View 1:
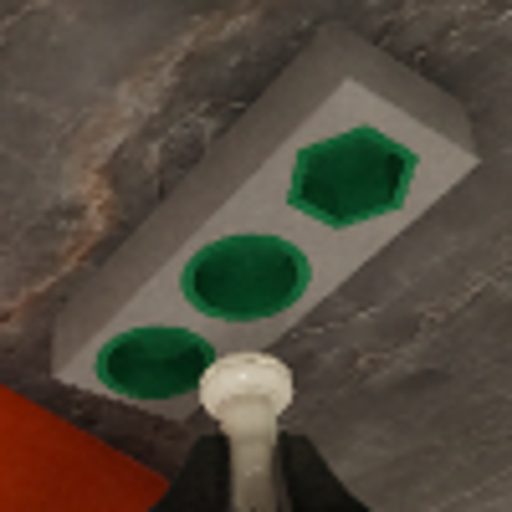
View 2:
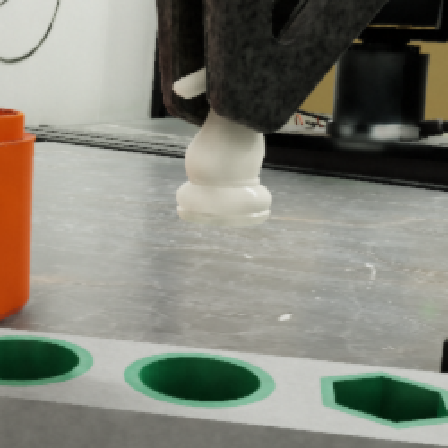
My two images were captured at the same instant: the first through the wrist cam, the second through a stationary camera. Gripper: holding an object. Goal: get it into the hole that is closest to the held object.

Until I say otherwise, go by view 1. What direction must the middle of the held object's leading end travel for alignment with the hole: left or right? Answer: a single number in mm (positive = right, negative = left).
3
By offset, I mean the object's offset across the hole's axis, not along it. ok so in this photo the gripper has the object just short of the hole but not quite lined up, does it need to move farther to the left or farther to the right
farther to the right
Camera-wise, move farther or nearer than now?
Farther
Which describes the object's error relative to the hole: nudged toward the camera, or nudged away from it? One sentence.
It's nudged toward the camera.
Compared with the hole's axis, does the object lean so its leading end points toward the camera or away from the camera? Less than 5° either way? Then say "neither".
neither
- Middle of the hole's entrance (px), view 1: [246, 279]
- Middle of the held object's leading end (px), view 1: [245, 376]
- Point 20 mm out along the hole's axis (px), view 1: [255, 348]
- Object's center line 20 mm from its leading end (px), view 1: [253, 461]
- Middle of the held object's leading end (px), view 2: [222, 218]
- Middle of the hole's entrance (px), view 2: [199, 377]
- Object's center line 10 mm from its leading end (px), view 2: [224, 167]
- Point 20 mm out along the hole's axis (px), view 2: [206, 278]
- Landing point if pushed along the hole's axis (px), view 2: [212, 369]
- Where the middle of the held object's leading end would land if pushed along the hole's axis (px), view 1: [232, 265]
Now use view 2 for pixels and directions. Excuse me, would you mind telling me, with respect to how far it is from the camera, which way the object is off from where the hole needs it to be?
Too far from the camera
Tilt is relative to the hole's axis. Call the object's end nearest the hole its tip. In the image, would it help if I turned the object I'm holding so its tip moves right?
No
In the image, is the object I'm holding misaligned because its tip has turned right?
Yes
